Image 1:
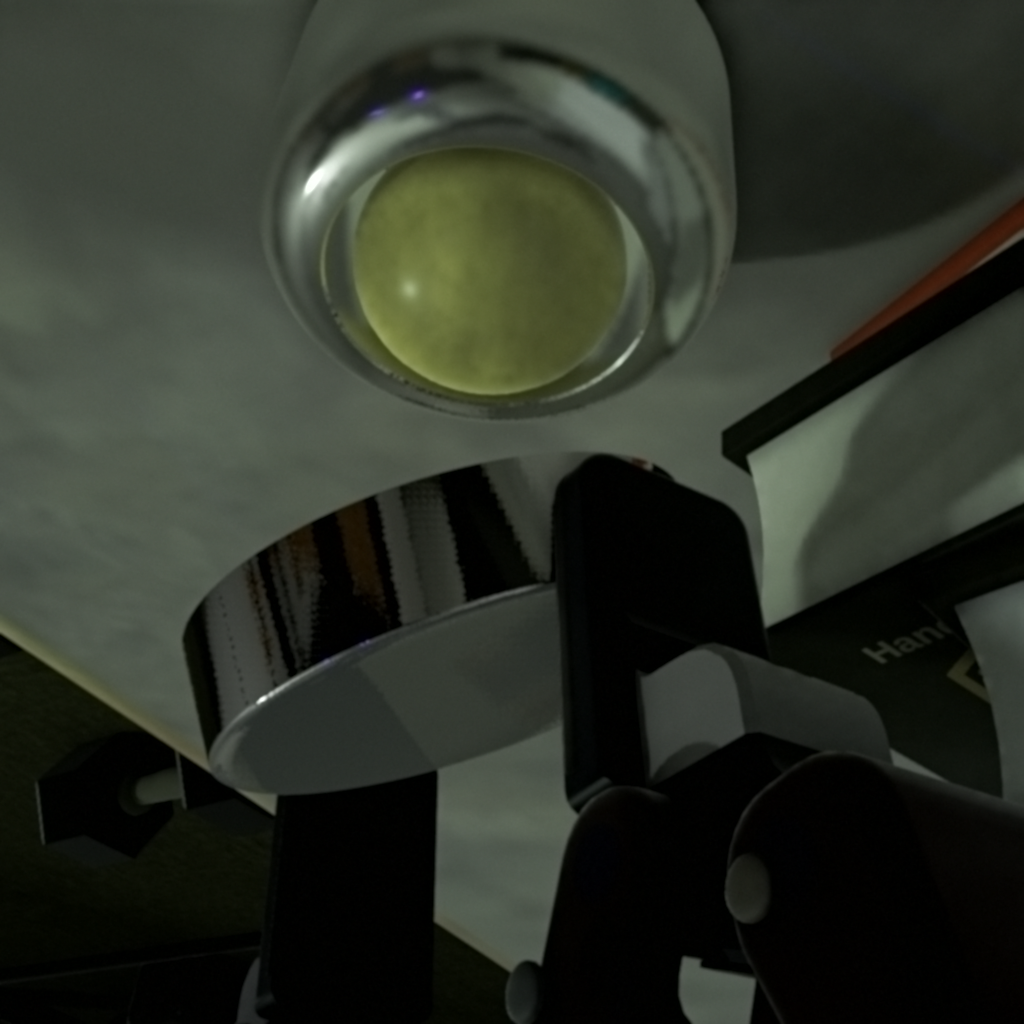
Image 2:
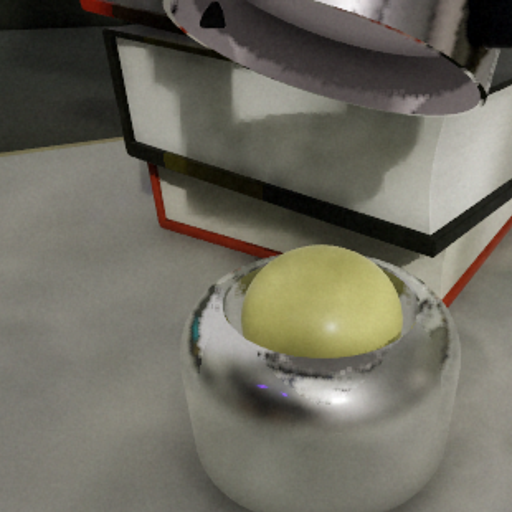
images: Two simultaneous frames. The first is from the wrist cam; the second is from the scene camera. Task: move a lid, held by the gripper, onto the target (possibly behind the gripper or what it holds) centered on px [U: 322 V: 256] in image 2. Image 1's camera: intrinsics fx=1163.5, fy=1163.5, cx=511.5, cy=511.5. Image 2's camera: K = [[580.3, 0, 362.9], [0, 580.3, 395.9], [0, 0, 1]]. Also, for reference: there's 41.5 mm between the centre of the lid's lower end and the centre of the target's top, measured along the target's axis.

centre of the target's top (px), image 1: (478, 346)
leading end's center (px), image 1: (442, 587)
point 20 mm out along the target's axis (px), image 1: (463, 449)
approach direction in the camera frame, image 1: [0.08, -0.78, 0.62]
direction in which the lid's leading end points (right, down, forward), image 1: [-0.32, -0.87, 0.38]
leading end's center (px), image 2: (330, 64)
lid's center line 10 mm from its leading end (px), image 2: (341, 8)
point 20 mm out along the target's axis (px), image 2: (322, 173)
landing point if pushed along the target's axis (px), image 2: (329, 256)
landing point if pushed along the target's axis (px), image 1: (475, 354)
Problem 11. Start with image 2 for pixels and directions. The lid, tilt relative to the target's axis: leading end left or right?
left
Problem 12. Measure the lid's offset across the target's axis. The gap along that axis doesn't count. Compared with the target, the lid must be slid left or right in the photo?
Left
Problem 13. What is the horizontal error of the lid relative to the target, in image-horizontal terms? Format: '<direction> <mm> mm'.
right 1.6 mm
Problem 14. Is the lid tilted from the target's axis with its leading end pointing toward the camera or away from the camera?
toward
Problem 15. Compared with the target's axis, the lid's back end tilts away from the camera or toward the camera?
away
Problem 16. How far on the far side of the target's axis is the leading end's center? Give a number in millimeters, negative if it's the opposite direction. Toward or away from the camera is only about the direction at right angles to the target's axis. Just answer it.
-0.4
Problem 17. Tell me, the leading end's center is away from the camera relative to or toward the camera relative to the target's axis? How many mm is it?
0.4 mm toward
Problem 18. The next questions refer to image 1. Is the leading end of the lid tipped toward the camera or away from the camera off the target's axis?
toward
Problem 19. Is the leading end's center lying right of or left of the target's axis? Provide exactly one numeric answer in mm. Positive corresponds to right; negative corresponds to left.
-0.2
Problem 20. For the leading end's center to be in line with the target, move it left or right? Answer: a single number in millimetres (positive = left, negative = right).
-0.2
